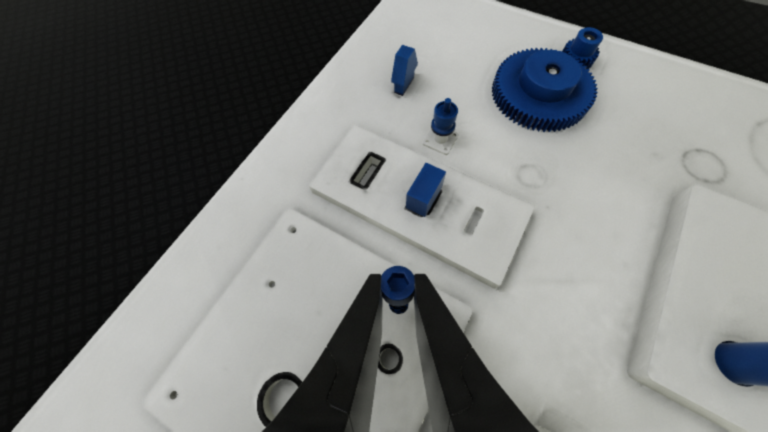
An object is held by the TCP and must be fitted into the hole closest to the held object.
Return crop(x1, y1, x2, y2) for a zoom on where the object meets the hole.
crop(320, 210, 500, 390)
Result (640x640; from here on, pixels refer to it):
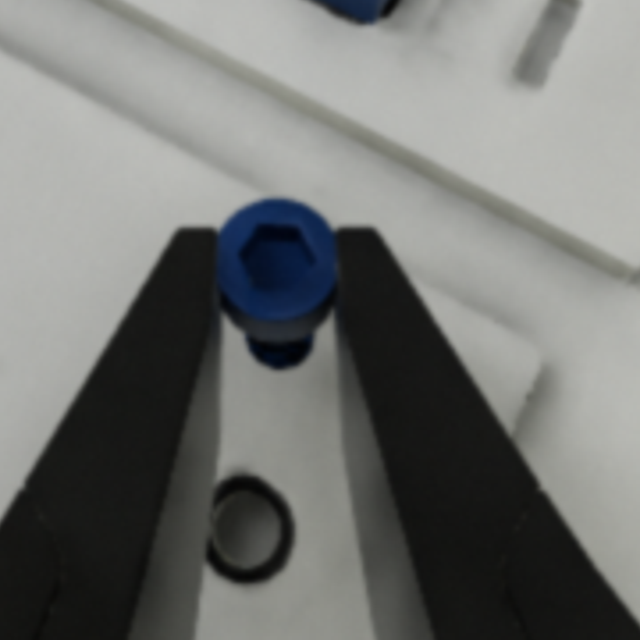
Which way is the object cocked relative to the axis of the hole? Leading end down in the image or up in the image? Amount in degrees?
7.8 degrees down
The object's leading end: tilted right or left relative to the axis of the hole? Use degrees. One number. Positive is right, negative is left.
0.6
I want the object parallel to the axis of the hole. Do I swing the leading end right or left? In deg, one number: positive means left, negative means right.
0.6
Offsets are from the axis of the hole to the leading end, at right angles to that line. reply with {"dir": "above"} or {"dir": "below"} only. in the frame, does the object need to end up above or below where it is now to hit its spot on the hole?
{"dir": "below"}
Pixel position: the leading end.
(280, 336)
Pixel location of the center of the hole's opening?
(245, 529)
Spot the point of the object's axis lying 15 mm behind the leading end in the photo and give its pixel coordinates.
(278, 297)
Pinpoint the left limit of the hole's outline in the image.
(210, 529)
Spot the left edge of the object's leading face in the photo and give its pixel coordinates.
(245, 337)
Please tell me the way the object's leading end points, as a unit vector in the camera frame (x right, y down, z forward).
[0.05, 0.52, 0.85]
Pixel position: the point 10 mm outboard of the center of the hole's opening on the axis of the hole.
(243, 530)
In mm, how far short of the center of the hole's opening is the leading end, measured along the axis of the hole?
Hard to tell when looking along the axis: roughly 16 to 32 mm. A side view would settle it.
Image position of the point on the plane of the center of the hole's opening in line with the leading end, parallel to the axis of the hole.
(279, 357)
